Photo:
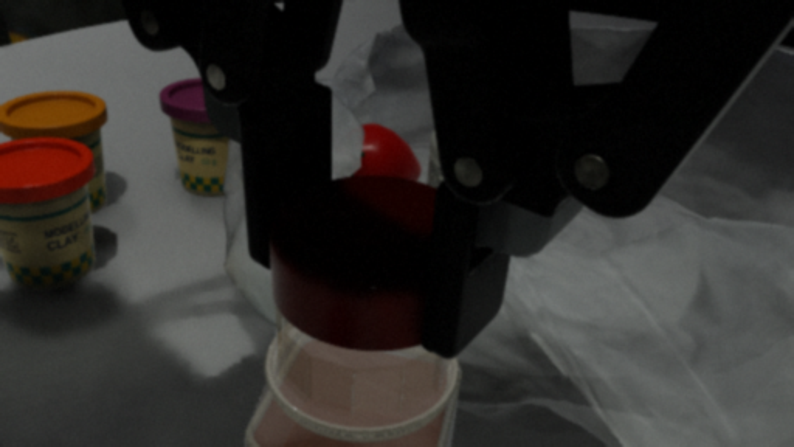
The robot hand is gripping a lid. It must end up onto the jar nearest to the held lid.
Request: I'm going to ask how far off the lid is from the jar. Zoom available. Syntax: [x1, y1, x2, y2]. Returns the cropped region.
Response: [190, 57, 580, 447]
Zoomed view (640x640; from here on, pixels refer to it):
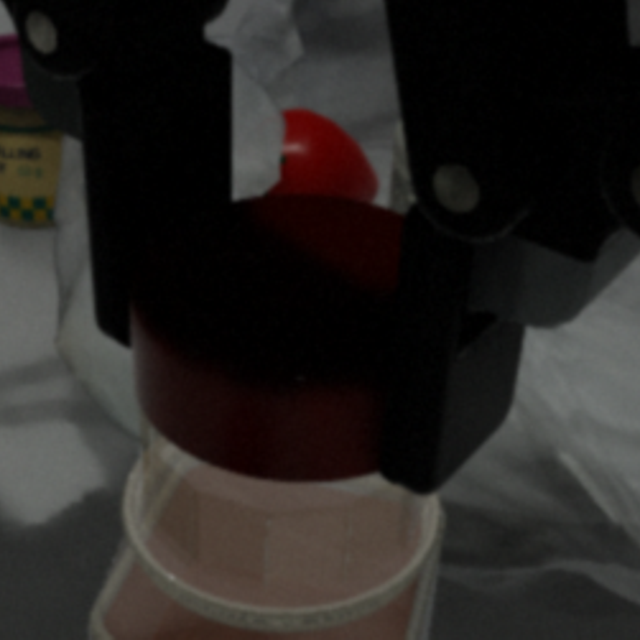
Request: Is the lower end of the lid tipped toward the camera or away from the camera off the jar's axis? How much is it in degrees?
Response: 3° away
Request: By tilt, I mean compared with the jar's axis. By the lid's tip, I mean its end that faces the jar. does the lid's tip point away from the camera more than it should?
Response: yes
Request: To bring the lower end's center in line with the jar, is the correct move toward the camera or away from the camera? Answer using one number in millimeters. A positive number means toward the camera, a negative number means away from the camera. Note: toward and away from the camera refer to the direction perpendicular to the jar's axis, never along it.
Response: 8
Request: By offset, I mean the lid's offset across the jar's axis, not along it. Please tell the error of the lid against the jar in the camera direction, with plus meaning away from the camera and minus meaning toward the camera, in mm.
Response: +8 mm
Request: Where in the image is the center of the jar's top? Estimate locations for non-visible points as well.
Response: (286, 418)
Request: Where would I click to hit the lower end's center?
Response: (301, 366)
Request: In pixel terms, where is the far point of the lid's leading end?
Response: (305, 275)
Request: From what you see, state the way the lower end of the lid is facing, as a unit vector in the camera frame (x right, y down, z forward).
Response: [-0.05, 0.84, 0.55]
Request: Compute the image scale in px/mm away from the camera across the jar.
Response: 4.8
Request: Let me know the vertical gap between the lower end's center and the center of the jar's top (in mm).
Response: 3
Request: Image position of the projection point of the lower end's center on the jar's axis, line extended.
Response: (287, 400)
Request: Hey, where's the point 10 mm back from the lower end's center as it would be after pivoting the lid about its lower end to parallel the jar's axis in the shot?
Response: (304, 302)
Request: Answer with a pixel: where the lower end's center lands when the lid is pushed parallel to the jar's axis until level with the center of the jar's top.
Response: (300, 384)
